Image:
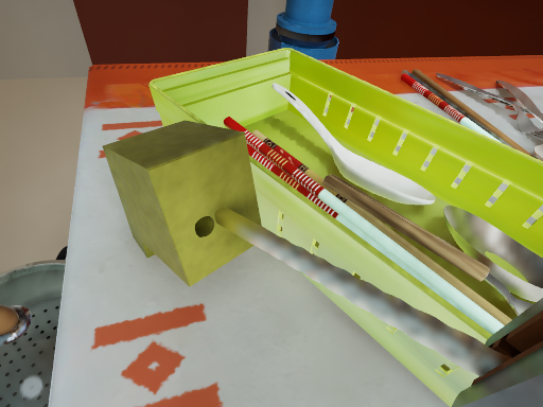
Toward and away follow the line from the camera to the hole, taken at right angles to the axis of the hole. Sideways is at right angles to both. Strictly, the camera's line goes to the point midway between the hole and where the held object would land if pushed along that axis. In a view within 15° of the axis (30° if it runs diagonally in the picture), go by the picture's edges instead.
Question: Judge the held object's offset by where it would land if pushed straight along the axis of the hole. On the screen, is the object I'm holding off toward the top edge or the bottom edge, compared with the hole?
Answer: top

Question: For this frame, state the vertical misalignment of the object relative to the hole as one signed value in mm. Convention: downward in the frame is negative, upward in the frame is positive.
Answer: +6.1 mm

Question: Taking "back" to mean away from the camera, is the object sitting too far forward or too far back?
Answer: too far back

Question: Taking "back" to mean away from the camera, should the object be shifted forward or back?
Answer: forward

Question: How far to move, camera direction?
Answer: 2.0 mm toward the camera.
